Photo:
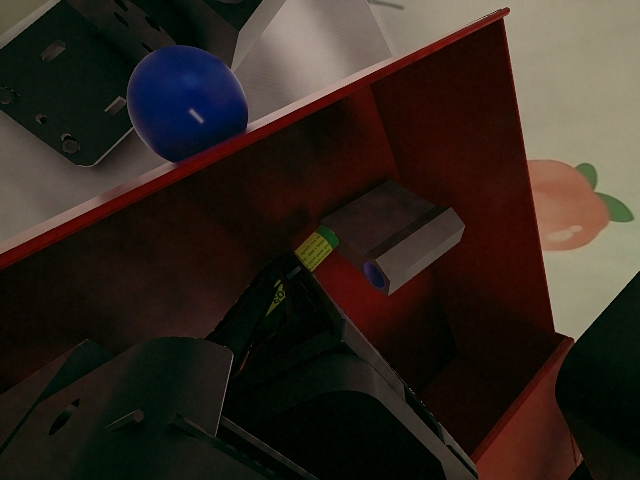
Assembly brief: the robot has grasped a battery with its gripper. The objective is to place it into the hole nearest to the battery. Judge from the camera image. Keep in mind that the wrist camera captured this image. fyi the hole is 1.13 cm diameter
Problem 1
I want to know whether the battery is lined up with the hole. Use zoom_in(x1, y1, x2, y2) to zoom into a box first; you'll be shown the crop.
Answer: zoom_in(260, 130, 440, 310)
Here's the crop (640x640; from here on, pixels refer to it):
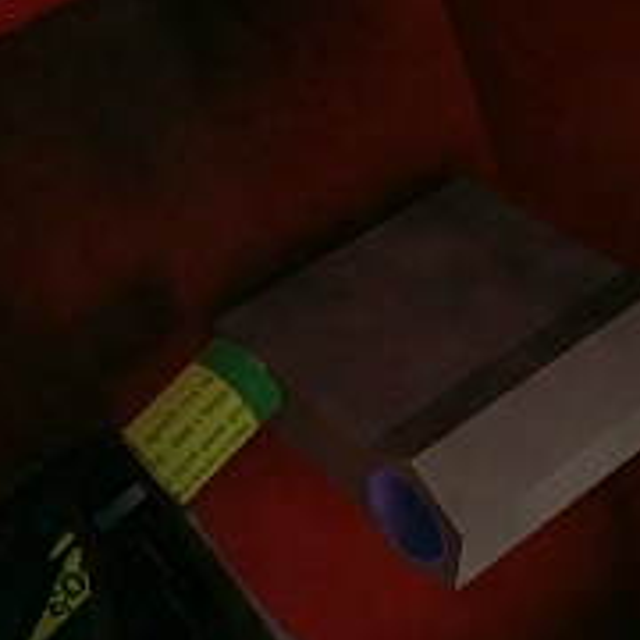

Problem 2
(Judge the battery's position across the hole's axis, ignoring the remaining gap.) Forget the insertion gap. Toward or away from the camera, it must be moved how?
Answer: Toward the camera

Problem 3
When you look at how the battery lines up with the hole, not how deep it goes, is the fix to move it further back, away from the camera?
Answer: No

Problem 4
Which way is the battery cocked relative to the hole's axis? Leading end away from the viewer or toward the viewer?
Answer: Toward

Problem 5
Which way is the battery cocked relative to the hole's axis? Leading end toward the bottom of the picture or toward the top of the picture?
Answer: Up

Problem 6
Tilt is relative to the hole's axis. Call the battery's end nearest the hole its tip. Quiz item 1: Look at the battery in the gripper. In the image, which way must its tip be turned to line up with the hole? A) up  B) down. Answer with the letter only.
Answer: B
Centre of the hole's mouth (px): [404, 516]
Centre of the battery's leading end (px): [256, 363]
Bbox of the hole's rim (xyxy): [369, 472, 442, 561]
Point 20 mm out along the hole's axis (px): [263, 618]
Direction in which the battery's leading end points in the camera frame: [0.68, -0.69, 0.22]
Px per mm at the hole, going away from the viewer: 4.2
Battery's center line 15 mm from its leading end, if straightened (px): [148, 429]
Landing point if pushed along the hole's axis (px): [277, 350]
